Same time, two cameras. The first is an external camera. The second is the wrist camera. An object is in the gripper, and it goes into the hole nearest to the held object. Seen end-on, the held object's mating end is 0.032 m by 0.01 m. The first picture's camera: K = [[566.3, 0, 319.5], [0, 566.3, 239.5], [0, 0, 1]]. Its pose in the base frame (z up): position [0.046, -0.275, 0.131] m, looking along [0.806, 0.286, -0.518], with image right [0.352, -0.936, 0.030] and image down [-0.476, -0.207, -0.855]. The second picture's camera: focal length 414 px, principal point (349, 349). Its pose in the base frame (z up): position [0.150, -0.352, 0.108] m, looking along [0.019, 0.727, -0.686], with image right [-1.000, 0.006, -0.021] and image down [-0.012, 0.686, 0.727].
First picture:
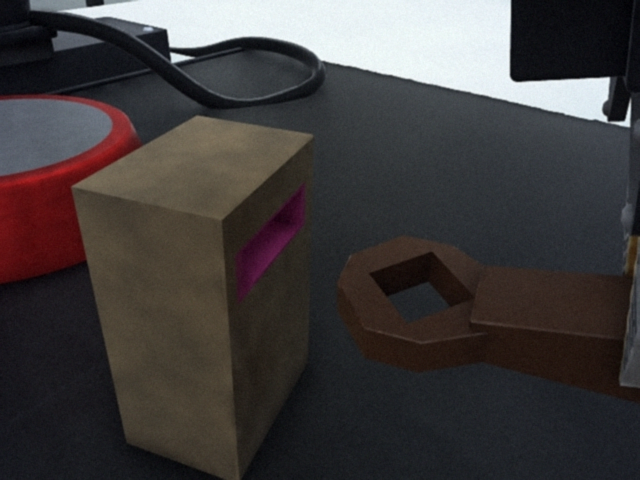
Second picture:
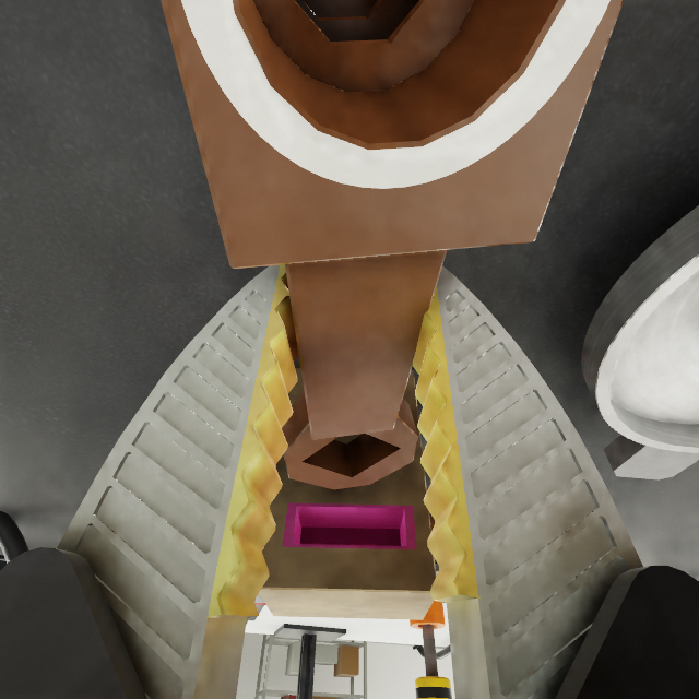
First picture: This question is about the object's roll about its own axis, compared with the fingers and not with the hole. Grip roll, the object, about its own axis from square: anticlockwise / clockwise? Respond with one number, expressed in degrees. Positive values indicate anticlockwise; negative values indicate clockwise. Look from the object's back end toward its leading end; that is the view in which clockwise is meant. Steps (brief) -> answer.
Across its leading end, its midline runs from (334, 302) to (352, 265)
Square in the fingers, that would run from (334, 298) to (352, 268)
So it's rolled about 10° anticlockwise
Answer: 10
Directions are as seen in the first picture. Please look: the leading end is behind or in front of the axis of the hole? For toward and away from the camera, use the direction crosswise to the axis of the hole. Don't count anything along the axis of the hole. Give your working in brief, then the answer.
The first picture: leading end at (343, 283), hole at (274, 237)
The second picture: leading end at (349, 470), hole at (349, 525)
Let g be the gap along the axis, d the offset away from the first picture's camera, and s the offset downward in the first picture
s ≈ 6.8 mm
In the first picture it looks 18.3 mm out along the axis: 0.93 g + 0.36 d - 0.01 s = 18.3
In the second picture it looks 0.0 mm across the axis (right is positive): -0.8 d + 0.6 s = 0.0
Solving: g = 17.8 mm, d = 5.1 mm
Answer: behind
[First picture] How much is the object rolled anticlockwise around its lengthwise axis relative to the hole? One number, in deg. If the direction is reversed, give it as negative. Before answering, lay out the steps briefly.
Across its leading end, its midline runs from (334, 302) to (352, 265)
Matched to the hole, that would run from (334, 298) to (352, 268)
So it's rolled about 10° anticlockwise
Answer: 10
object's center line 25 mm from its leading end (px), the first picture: (449, 308)
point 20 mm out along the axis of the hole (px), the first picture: (354, 255)
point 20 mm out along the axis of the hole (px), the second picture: (349, 496)
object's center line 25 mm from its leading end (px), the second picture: (348, 421)
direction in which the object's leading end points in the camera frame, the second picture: [0.00, 0.68, 0.73]
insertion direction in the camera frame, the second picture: [0.01, 0.69, 0.73]
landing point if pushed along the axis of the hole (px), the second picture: (349, 497)
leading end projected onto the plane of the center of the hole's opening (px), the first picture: (275, 266)
